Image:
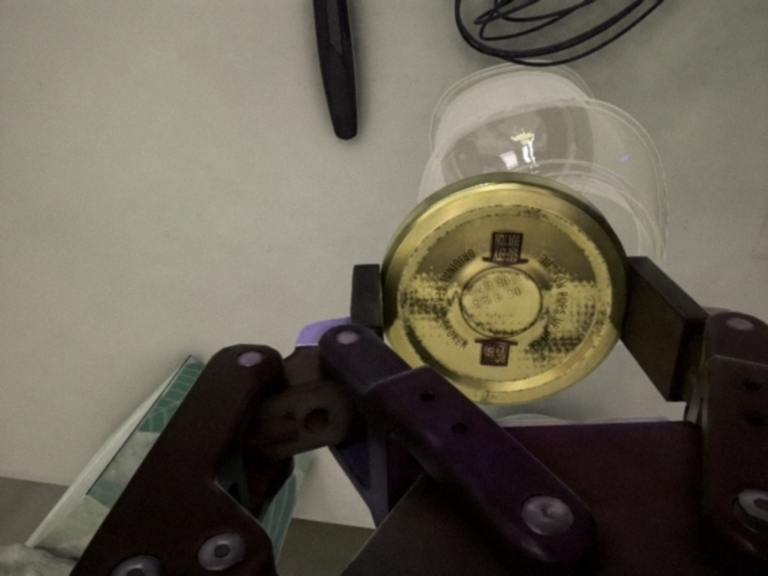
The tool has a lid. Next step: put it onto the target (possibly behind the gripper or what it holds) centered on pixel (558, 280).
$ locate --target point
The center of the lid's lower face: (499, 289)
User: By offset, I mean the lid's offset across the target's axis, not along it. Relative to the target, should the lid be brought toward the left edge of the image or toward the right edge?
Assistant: It should be brought toward the right edge.

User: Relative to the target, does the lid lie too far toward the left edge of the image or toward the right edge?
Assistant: It lies too far toward the left edge.

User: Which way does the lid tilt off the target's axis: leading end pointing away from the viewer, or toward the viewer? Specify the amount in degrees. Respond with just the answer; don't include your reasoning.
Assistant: away, 1°

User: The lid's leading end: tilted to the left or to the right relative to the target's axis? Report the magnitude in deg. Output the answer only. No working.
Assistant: left, 1°

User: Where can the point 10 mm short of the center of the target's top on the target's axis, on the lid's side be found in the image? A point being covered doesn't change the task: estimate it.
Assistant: (564, 296)

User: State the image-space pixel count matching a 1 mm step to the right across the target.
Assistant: 3.6

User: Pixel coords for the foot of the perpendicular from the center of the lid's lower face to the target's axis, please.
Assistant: (562, 291)

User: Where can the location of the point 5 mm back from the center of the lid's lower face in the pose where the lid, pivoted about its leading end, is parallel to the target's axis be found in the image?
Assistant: (500, 297)

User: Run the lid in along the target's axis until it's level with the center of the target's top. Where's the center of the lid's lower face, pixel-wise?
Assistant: (497, 278)

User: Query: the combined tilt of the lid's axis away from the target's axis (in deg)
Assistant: 1°
